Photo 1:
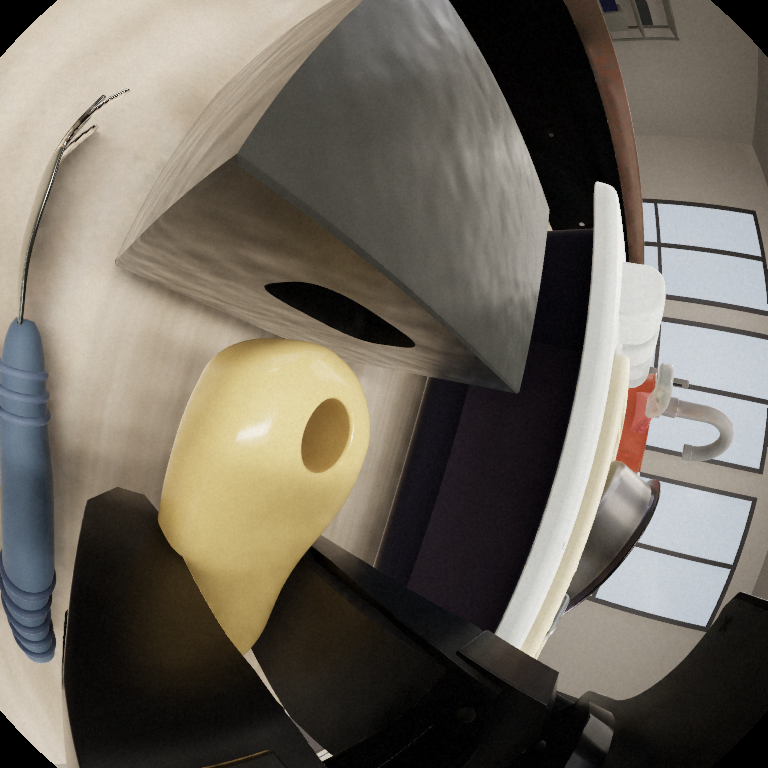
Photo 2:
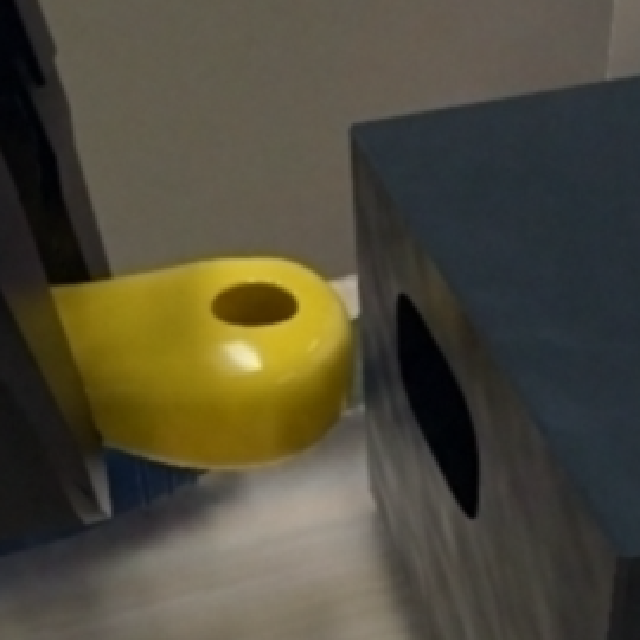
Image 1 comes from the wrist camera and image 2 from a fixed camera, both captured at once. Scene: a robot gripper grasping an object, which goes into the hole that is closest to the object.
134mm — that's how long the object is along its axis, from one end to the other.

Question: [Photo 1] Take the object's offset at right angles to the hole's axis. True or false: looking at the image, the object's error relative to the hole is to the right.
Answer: False
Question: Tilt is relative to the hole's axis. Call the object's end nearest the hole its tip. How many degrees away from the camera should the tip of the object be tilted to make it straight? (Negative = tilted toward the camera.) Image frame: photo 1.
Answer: -9°
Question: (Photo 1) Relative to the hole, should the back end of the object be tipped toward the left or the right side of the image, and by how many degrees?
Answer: Toward the right side, 5 degrees
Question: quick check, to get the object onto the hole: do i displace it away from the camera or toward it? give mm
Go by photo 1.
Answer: away from the camera, 7.7 mm
